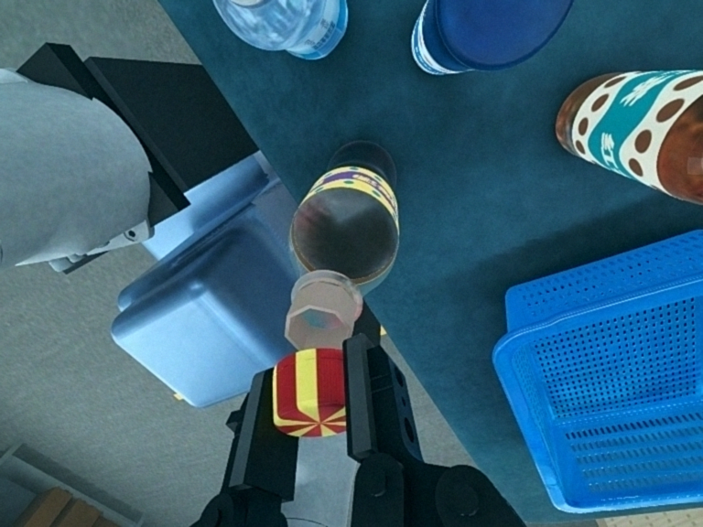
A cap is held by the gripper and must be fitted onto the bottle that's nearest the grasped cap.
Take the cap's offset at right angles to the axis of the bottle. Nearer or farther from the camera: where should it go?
nearer
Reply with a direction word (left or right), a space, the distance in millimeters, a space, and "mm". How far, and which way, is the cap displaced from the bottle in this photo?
right 3.6 mm
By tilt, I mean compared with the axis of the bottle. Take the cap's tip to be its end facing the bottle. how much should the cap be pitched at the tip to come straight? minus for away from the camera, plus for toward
-11.4°
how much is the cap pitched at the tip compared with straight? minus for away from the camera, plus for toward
+11.4°
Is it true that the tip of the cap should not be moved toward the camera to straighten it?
Yes
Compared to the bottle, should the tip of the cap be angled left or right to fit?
Right.
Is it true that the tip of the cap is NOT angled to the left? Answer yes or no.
no
